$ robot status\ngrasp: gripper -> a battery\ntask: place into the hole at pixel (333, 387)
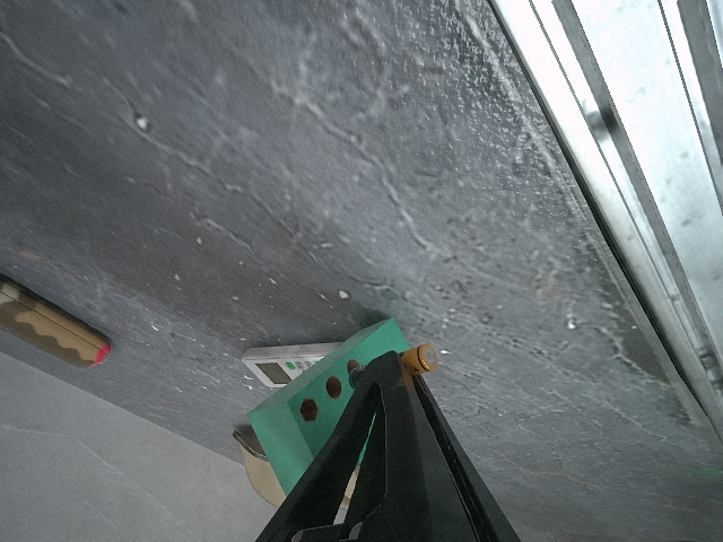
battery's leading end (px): [355, 380]
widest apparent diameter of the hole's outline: 21 px
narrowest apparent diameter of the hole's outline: 15 px
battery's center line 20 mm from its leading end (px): [386, 370]
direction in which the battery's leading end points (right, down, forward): [-0.67, 0.43, 0.61]
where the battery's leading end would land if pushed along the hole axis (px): [324, 389]
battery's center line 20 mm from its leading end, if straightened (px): [388, 370]

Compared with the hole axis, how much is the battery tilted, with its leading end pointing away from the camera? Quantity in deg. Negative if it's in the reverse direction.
5

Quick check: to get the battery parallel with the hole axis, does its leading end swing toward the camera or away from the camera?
toward

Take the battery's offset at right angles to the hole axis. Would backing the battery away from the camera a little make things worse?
No

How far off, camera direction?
7.1 mm too close to the camera.
